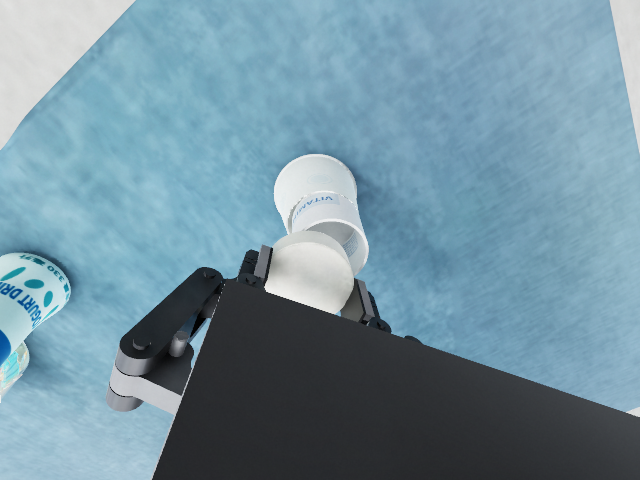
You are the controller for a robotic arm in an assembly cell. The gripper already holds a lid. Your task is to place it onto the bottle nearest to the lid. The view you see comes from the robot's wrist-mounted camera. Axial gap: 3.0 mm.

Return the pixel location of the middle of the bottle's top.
(330, 253)

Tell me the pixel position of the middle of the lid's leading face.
(307, 268)

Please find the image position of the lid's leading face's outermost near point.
(302, 230)

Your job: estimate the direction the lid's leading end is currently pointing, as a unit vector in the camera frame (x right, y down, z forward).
[-0.05, -0.42, 0.90]

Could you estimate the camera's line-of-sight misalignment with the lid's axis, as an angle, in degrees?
30°

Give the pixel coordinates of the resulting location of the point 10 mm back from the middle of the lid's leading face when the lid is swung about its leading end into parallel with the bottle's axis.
(307, 278)

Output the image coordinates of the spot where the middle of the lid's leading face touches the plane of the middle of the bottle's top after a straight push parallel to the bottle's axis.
(306, 266)

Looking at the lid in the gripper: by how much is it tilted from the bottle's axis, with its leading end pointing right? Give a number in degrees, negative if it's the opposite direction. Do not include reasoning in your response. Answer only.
0

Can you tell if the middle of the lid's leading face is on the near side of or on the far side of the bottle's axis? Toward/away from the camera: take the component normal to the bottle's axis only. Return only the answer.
far side

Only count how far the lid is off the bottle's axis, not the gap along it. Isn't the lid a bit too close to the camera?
No

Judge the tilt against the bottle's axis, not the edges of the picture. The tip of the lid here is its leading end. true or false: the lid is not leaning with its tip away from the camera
false

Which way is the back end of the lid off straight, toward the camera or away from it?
Toward the camera, by 4°.

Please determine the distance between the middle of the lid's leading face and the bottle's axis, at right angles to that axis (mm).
17.4 mm

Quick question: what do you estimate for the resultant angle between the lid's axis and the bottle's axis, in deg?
4°
